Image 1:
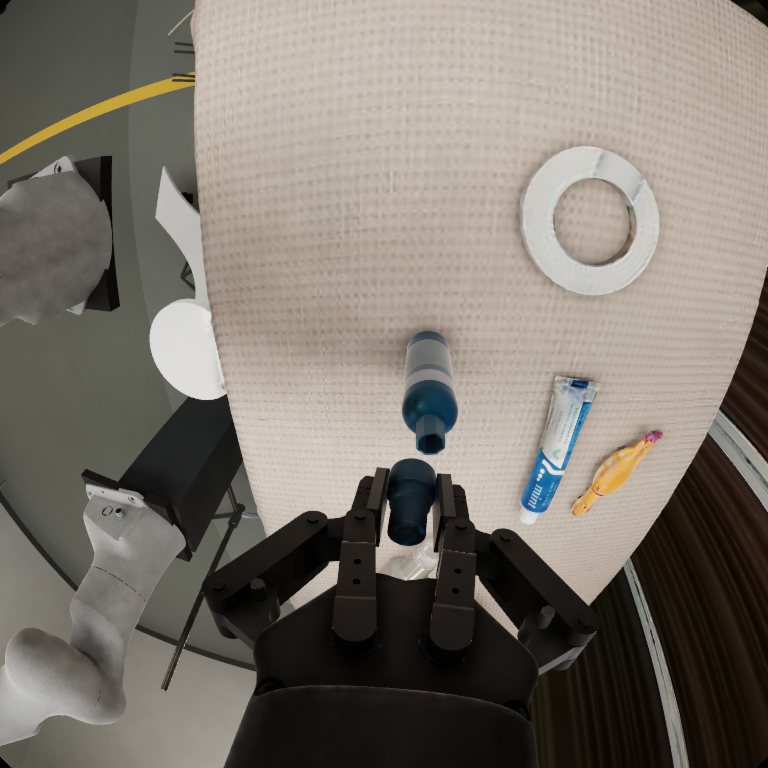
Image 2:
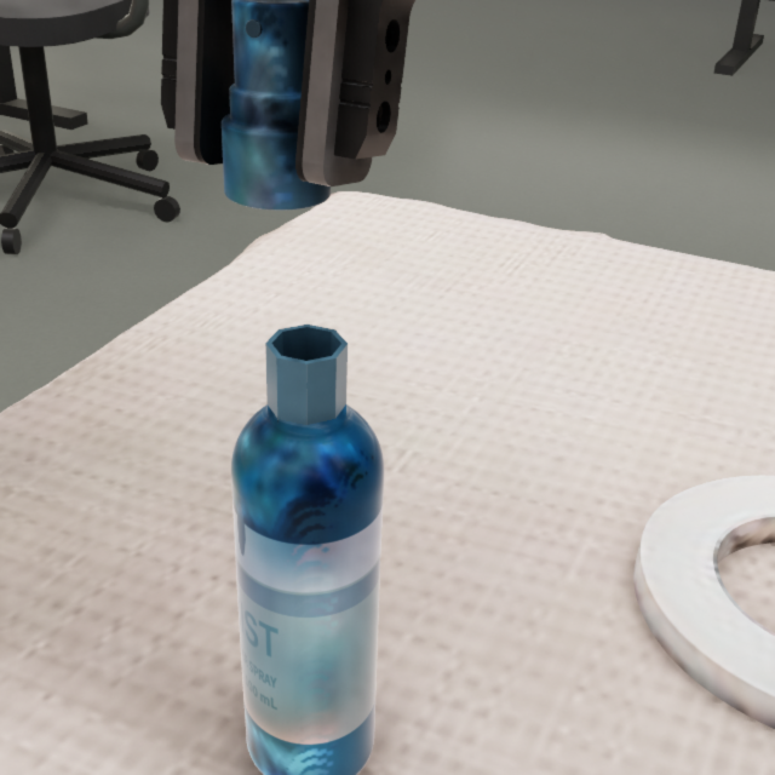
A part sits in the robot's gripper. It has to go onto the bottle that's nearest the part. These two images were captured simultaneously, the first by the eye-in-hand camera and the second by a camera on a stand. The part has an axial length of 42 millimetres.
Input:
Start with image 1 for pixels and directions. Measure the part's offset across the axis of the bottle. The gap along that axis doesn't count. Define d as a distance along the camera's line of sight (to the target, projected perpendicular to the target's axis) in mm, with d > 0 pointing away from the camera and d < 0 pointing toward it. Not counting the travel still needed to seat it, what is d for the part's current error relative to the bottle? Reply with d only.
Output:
-6
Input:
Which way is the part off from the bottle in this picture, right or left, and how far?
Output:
Left, 10 mm
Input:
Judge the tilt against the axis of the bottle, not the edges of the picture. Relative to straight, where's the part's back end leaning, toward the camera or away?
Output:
It's leaning toward the camera.
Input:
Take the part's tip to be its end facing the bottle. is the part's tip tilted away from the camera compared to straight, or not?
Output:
yes
